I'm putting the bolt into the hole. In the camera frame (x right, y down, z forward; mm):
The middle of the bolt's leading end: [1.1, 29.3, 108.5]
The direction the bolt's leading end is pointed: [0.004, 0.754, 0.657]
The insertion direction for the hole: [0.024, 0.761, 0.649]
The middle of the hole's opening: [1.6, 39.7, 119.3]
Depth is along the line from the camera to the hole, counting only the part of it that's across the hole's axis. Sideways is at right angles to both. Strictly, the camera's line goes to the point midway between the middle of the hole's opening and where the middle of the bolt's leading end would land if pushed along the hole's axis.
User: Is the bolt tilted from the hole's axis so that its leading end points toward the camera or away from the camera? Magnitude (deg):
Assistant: 1° away
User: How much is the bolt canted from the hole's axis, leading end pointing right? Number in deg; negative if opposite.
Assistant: -1
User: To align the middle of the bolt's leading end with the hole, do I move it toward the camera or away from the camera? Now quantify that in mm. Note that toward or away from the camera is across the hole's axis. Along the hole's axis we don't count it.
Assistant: 2 mm away
